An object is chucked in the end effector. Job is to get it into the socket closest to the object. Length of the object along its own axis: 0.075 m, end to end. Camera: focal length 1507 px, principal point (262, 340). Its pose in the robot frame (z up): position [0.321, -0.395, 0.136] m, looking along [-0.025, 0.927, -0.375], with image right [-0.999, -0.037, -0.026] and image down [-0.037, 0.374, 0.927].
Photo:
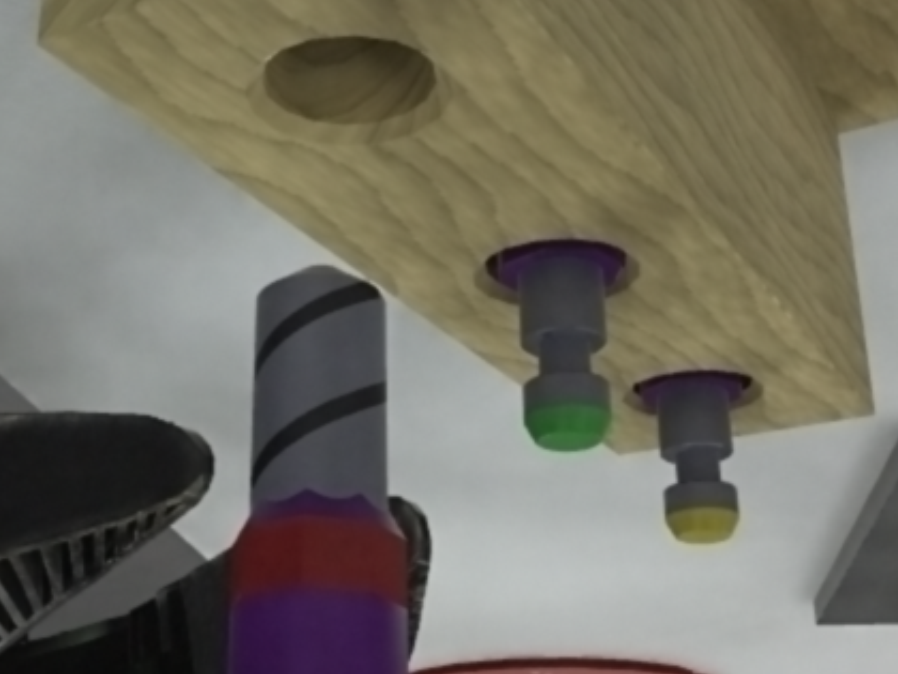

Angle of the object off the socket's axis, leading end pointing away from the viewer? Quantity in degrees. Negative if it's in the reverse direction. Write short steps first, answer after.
Leading end at (321, 274)
30 mm back along its center line: (317, 588)
If it were straight, that would be at (317, 593)
The difference has a component of 4.7 px toward the viewer
At about 2.6 px/mm, that's 4.7 / 2.6 = 1.8 mm
Its rear end leans asin(1.8 / 30) = 3° that way, so its leading end points away from the viewer
Answer: 3
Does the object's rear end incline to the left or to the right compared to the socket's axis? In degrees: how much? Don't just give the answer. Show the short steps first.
Leading end at (321, 274)
30 mm back along its center line: (317, 588)
If it were straight, that would be at (317, 593)
The difference has a component of 0.5 px to the right
At about 11.75 px/mm, that's 0.5 / 11.75 = 0.0 mm
Its rear end leans asin(0.0 / 30) = 0° that way
Answer: 0°
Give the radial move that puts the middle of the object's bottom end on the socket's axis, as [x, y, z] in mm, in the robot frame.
[-2.1, -4.0, 0.0]
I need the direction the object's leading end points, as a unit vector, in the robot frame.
[0.00, 0.06, -1.00]
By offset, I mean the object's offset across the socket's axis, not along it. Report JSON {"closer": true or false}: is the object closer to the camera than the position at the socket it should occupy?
{"closer": false}
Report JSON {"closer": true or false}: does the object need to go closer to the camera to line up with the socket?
{"closer": true}
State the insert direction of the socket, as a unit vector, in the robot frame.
[0.00, 0.00, -1.00]
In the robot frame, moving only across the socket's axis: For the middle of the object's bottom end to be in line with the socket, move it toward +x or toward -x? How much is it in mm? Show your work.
Move to the right ≈ 2.4 mm, along [-1.00, -0.08, 0.00]
Move away from the viewer ≈ -3.9 mm, along [-0.08, 1.00, 0.00]
x: 2.4 × -1.0 + -3.9 × -0.08 = -2.1 mm
Answer: 2.1 mm -x
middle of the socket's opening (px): (348, 94)
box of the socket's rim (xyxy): [252, 40, 445, 141]
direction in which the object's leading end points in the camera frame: [0.03, -0.90, 0.43]
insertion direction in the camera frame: [0.03, -0.93, 0.37]
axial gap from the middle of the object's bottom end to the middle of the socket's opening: 17.1 mm
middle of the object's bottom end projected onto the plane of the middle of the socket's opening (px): (323, 114)
